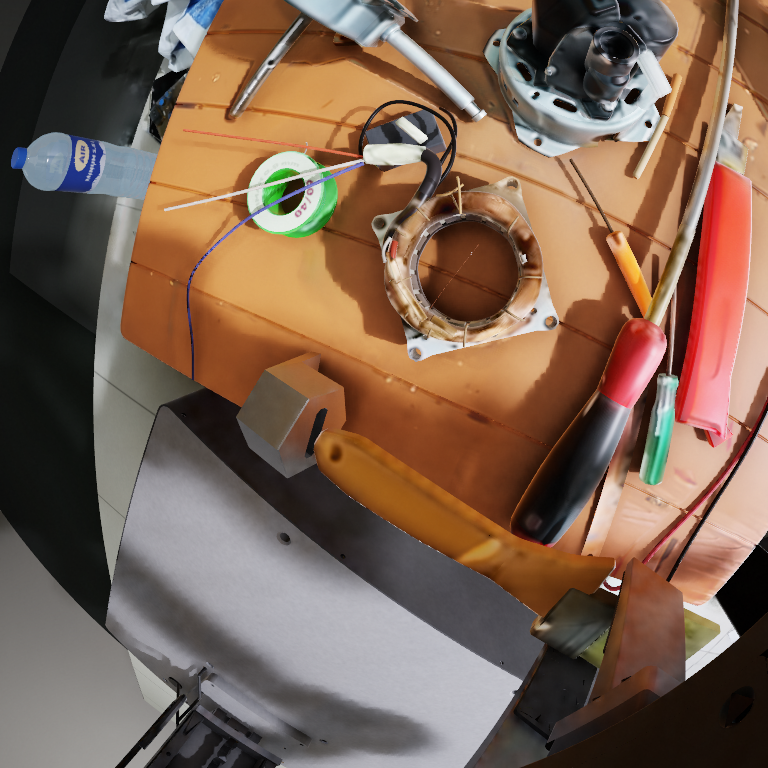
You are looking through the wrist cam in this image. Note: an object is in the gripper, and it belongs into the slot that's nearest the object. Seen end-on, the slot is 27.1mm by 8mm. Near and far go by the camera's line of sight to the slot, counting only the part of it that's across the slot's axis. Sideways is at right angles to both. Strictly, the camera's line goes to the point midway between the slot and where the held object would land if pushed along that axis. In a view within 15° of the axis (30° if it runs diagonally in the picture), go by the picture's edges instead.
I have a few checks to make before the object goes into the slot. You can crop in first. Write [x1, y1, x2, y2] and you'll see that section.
[180, 280, 520, 620]
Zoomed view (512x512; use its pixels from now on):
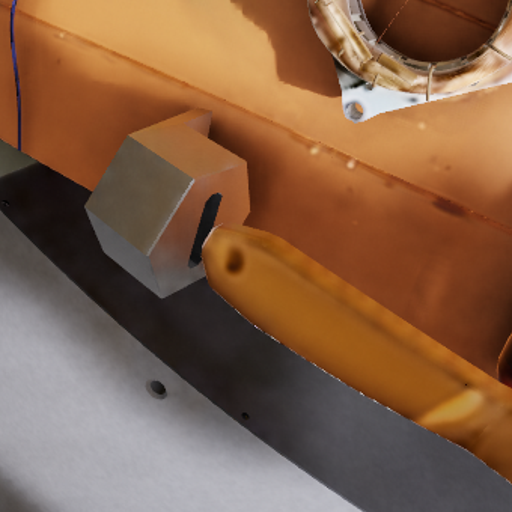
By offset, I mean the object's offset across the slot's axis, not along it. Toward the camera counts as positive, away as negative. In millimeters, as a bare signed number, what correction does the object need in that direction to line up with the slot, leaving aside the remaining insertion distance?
-13.1
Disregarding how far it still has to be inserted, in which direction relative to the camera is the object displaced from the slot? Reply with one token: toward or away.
toward
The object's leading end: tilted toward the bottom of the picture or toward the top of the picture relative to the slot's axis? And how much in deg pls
up, 1°
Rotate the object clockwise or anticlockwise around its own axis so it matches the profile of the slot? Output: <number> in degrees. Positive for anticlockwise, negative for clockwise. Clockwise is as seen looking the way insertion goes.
-1
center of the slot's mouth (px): (204, 231)
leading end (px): (206, 240)
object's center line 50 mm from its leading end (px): (359, 344)
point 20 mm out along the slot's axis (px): (256, 267)
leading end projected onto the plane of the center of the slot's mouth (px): (183, 224)
